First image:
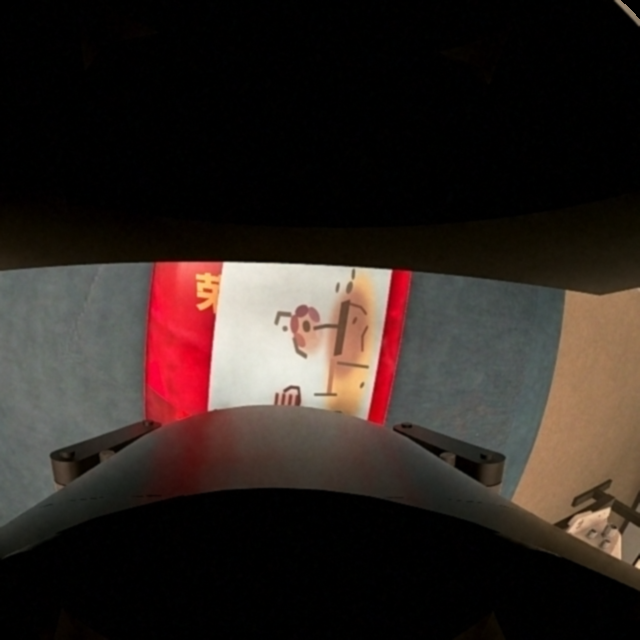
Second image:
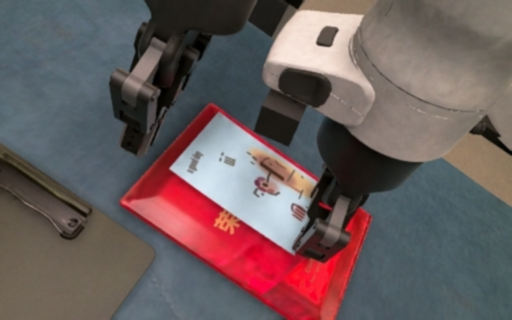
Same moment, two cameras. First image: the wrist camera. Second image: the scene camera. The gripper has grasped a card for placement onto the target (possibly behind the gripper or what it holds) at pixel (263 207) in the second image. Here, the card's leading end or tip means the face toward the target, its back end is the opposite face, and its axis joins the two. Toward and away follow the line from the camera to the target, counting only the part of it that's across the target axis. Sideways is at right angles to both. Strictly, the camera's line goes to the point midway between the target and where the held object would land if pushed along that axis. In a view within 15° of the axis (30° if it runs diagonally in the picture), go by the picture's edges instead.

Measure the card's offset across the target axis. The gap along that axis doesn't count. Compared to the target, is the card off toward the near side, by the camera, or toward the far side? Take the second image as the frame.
Toward the far side, 12.9 mm.

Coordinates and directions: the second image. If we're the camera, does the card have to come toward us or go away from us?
toward us

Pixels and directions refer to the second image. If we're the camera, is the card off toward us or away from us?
away from us
